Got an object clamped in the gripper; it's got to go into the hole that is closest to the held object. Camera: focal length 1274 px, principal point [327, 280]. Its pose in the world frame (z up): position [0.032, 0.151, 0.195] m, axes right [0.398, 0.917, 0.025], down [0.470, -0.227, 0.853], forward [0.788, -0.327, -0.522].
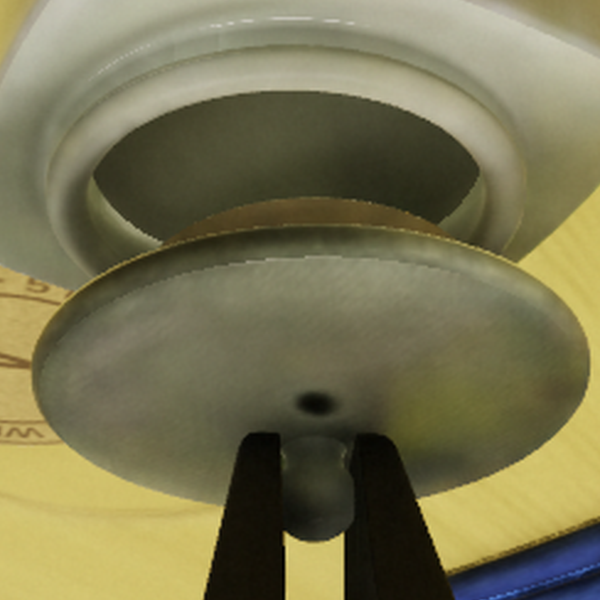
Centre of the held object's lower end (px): [309, 297]
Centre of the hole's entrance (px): [289, 225]
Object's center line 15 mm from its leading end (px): [312, 426]
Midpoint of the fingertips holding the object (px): [313, 457]
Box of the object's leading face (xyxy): [134, 193, 484, 380]
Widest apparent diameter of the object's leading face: 350 px
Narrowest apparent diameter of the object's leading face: 186 px
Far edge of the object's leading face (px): [310, 380]
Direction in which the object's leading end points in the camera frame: [-0.03, -0.84, 0.54]
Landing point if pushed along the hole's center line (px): [309, 271]

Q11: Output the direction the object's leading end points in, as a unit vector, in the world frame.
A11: [0.02, -0.01, -1.00]

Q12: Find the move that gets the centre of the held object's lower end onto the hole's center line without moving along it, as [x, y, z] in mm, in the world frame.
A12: [-9.0, 1.8, 0.0]

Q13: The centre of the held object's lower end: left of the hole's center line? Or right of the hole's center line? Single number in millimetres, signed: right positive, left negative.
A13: 2.0

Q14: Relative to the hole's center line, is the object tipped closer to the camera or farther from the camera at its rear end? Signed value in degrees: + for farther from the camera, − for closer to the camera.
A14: -1.4

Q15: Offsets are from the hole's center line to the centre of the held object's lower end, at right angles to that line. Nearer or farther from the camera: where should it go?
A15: nearer

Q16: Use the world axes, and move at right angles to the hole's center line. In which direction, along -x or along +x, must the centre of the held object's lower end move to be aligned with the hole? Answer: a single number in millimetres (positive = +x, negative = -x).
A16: -9.0

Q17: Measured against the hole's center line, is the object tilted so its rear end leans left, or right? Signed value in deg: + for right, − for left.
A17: 0.1
